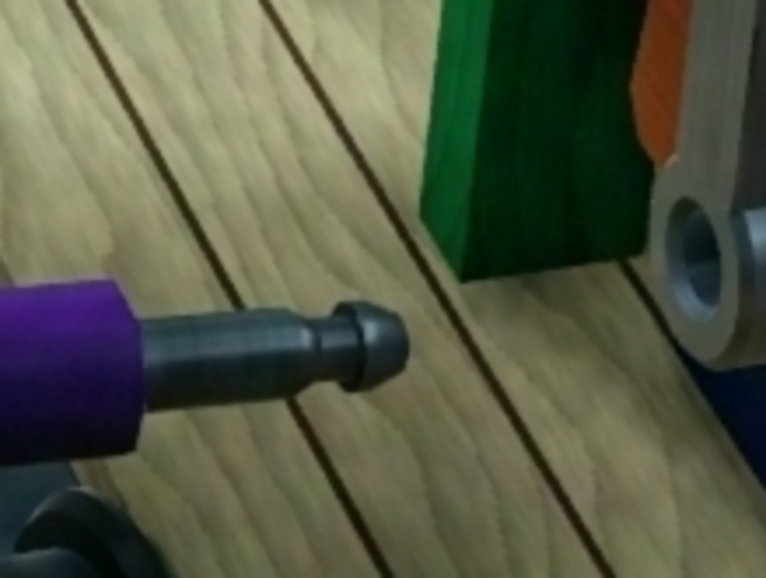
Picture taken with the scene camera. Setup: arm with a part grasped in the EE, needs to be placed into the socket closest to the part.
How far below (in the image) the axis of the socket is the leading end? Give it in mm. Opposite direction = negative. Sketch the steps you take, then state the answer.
Leading end at x=396, y=342, socket at x=694, y=259
Gap along the axis ≈ 20.9 mm
Pushed straight in, it lands at x=685, y=294
Its miss has a component of 33.1 px down in the image
Scale that way ≈ 15.11 px/mm
Offset = 33.1 / 15.11 = 2.2 mm
=> 2.2
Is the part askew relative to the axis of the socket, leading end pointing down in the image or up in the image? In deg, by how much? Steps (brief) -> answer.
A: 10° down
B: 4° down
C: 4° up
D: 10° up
Leading end at x=396, y=342
20 mm back along its center line: x=110, y=369
If it were straight, that would be at x=106, y=391
The difference has a component of 21.5 px up in the image
At about 15.82 px/mm, that's 21.5 / 15.82 = 1.4 mm
Its tail end leans asin(1.4 / 20) = 4° that way, so its leading end points down in the image
=> B
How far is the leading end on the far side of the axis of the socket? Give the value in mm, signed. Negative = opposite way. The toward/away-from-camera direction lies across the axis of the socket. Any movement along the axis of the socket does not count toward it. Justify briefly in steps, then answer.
Leading end at x=396, y=342, socket at x=694, y=259
Gap along the axis ≈ 20.9 mm
Pushed straight in, it lands at x=685, y=294
Its miss has a component of 14.2 px away from the camera
Scale that way ≈ 6.32 px/mm
Offset = 14.2 / 6.32 = 2.2 mm
=> 2.2
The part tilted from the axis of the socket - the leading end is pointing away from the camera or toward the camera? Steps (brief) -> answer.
If it were straight, the part would be seen about 69° from end-on
It's seen about 65° from end-on
Its tail end leans 69 - 65 = 4° toward the camera, so its leading end points away from the camera
=> Away
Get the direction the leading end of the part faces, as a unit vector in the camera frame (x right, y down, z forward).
[0.91, -0.10, 0.40]
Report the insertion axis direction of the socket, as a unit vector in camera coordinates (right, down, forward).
[0.93, -0.17, 0.34]
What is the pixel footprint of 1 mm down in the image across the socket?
15.2
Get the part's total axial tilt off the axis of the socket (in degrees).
5
